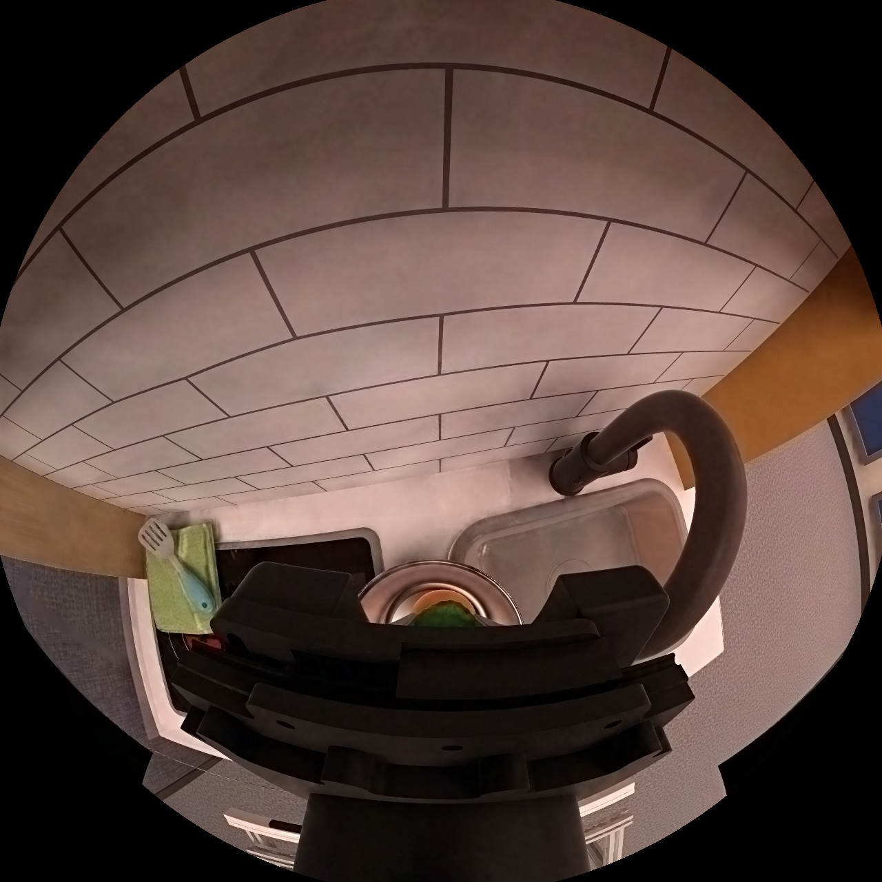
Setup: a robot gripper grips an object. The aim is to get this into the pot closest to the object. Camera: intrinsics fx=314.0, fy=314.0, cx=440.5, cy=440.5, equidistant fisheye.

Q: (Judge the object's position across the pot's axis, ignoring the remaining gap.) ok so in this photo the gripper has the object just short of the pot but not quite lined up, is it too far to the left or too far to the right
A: too far to the right

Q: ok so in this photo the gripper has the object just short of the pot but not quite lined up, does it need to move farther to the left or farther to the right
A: farther to the left

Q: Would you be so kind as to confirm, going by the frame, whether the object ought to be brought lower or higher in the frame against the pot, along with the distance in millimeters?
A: Lower, 22.2 mm
